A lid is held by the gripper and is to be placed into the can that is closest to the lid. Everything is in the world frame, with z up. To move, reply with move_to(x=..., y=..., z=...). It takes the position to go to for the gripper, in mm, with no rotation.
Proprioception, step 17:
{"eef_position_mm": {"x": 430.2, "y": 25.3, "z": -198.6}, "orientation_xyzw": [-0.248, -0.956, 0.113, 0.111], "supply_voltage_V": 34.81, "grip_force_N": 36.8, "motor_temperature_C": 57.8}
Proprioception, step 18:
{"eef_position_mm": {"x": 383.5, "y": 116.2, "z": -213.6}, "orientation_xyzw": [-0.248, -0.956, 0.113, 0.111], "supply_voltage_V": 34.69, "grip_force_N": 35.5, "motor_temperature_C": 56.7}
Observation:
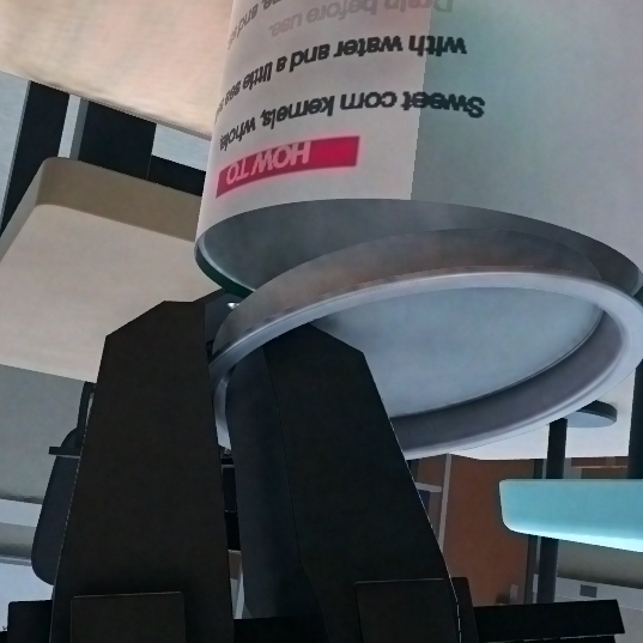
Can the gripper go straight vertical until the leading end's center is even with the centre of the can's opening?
move_to(x=383.5, y=116.2, z=-223.5)
